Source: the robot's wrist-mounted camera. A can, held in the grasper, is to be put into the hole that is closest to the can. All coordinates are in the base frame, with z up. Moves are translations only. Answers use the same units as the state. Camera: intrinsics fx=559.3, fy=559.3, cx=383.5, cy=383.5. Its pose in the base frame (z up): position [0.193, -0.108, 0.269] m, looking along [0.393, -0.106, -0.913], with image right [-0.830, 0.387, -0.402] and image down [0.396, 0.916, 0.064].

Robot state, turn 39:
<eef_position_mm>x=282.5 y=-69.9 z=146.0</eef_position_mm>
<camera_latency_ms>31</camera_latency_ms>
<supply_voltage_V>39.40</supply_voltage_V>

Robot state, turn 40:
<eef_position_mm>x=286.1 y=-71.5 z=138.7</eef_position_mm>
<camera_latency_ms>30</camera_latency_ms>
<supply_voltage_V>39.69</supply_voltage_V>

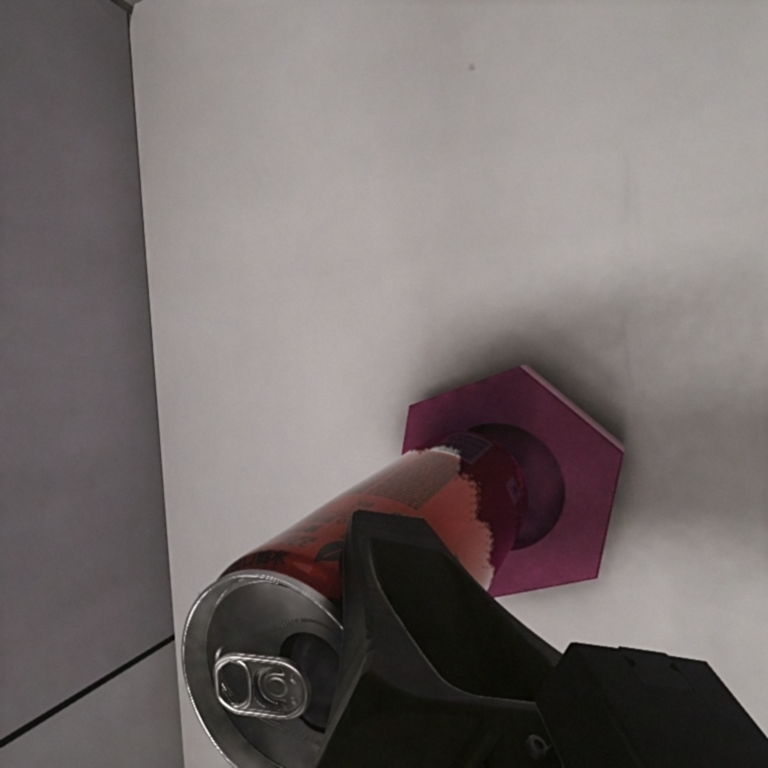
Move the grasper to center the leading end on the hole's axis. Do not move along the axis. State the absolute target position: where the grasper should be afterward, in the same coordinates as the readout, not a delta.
x=275.0 y=-66.8 z=138.7

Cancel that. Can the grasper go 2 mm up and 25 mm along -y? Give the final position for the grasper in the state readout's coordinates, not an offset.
x=286.1 y=-96.5 z=140.7
